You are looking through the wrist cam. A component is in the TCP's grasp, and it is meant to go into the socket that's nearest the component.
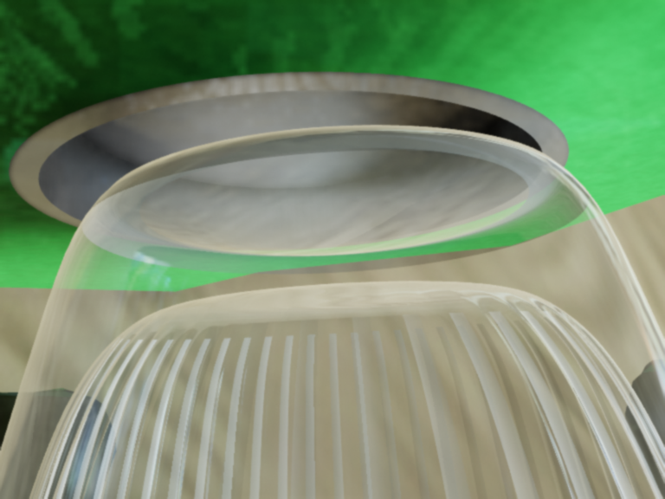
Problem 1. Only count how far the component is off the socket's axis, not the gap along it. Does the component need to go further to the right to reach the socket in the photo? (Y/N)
N

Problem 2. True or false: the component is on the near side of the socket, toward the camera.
True

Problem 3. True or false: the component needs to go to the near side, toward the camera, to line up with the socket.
False

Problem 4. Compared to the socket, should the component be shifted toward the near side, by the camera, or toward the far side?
Toward the far side, 8.2 mm.
